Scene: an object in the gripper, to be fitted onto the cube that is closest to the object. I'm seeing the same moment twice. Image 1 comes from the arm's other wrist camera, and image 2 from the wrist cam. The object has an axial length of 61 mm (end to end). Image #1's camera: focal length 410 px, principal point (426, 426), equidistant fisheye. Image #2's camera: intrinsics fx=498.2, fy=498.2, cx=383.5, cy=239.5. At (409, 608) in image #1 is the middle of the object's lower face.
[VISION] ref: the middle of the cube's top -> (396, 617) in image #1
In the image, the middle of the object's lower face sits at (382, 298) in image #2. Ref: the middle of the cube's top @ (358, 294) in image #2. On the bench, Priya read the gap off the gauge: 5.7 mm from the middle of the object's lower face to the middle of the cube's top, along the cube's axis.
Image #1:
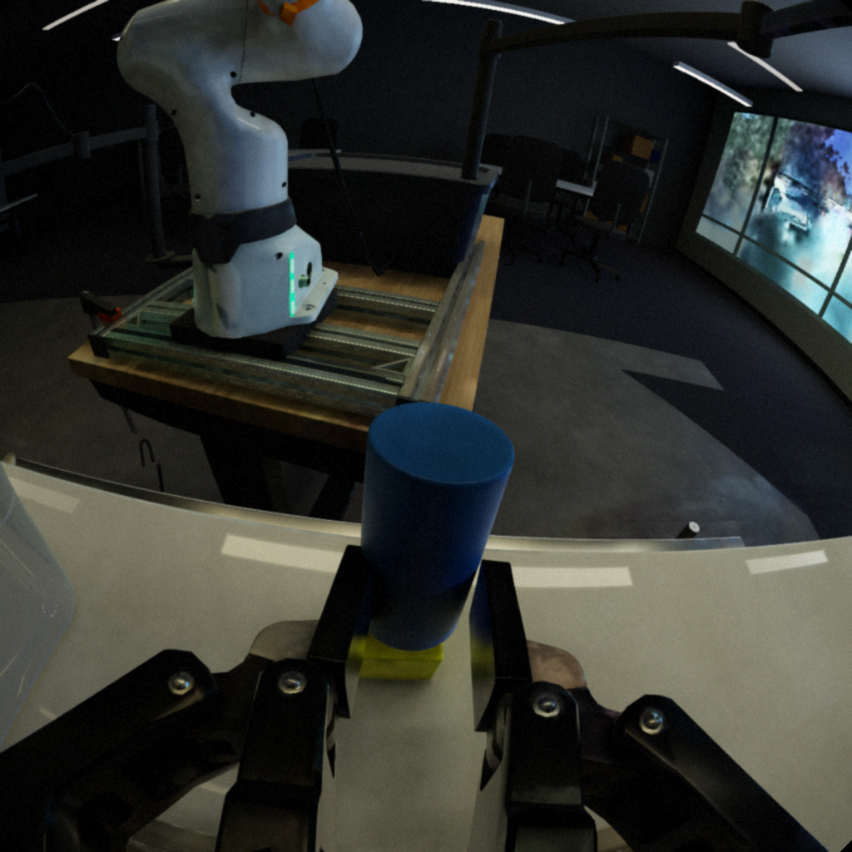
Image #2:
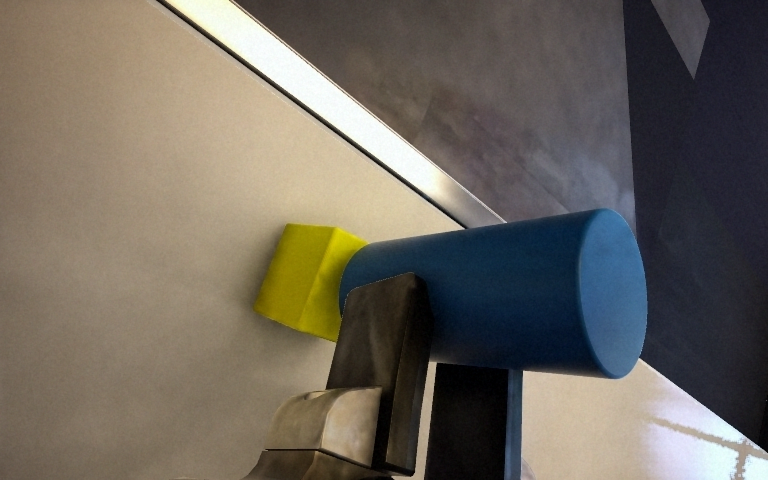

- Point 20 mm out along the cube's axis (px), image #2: (407, 306)
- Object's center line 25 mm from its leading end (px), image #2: (457, 297)
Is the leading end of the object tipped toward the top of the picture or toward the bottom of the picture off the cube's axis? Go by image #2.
Down
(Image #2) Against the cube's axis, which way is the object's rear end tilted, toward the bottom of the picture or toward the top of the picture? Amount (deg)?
10 degrees up
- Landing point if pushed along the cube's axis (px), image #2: (369, 295)
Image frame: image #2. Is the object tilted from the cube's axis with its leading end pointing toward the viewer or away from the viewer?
Toward
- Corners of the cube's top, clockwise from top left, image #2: (336, 224), (411, 263), (379, 357), (296, 330)
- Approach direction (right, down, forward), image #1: [-0.12, 0.75, 0.65]
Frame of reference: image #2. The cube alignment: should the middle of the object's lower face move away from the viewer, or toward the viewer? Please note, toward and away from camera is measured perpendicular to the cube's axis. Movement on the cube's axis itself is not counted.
Toward
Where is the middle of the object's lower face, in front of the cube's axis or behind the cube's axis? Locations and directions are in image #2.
Behind
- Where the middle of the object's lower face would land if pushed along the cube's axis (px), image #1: (407, 615)
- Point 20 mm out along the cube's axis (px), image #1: (400, 590)
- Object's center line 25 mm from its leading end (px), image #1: (421, 555)
